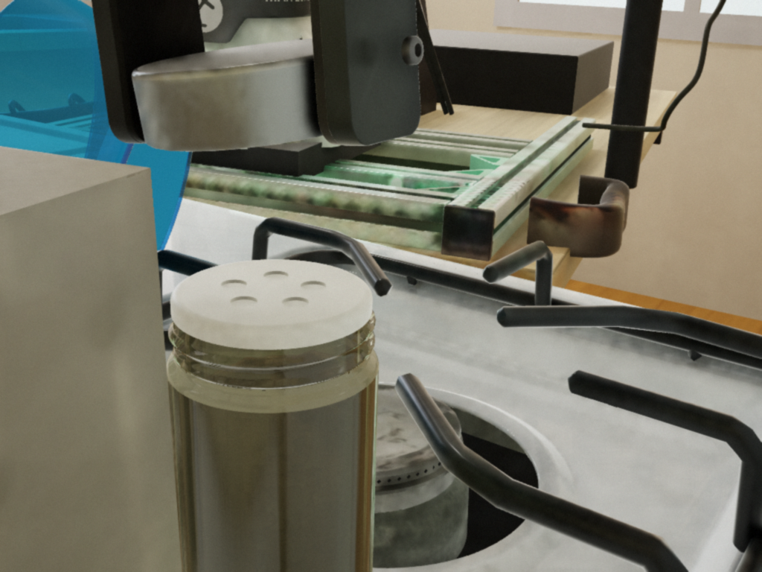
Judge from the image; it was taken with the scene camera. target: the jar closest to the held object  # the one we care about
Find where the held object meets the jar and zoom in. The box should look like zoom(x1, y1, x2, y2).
zoom(50, 30, 440, 420)
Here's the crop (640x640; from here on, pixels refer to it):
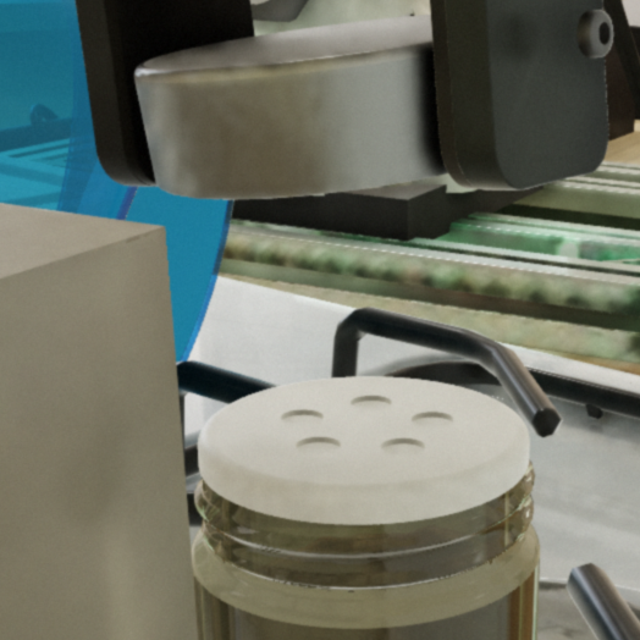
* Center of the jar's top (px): (365, 424)
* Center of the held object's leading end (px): (355, 156)
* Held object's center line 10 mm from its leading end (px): (341, 66)
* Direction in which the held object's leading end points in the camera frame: [0.11, 0.93, 0.34]
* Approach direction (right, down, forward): [-0.03, 0.94, 0.34]
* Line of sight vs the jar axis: 69.7°

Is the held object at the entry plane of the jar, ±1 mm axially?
No
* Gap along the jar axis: 32 mm
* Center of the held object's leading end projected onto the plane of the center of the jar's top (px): (358, 418)
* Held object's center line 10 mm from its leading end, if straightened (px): (354, 66)
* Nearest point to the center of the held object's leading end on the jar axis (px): (362, 159)

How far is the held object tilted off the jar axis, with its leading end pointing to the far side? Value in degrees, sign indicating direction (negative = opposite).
-1.0

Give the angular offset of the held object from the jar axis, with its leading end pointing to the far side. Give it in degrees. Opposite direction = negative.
-1.0

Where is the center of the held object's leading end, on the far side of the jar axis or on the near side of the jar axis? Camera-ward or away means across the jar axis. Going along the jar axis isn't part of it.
Far side

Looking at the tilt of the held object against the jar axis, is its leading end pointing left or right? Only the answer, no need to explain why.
Right

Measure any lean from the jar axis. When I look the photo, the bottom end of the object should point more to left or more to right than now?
left
